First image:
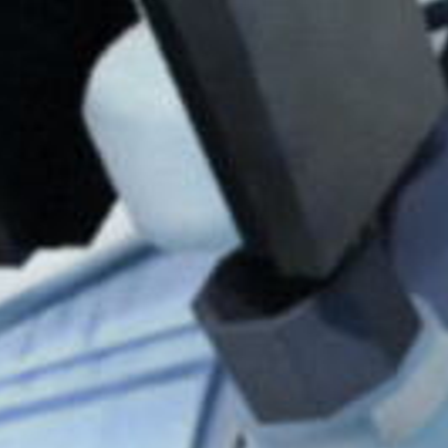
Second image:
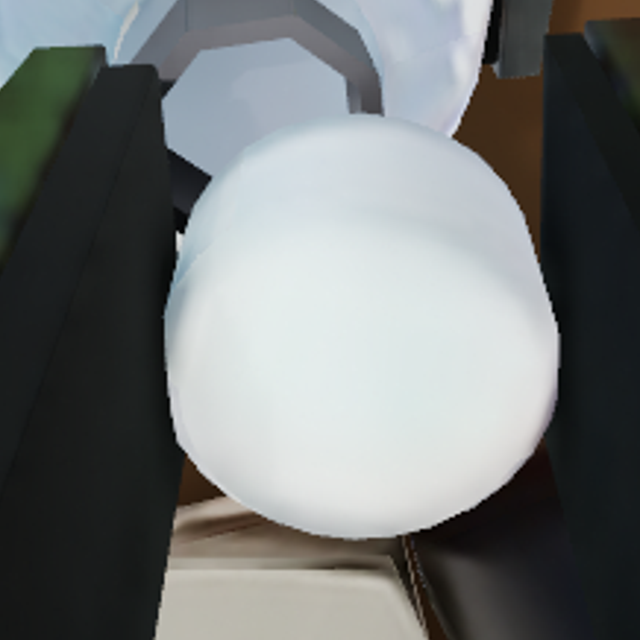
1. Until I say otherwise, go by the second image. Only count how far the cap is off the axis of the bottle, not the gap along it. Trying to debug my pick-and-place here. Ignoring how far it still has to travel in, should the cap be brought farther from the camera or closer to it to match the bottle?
Closer
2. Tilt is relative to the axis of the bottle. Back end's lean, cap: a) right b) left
b
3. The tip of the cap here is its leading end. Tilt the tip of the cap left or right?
Left
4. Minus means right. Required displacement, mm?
4 mm
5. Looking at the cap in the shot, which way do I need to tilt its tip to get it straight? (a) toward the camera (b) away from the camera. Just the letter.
a
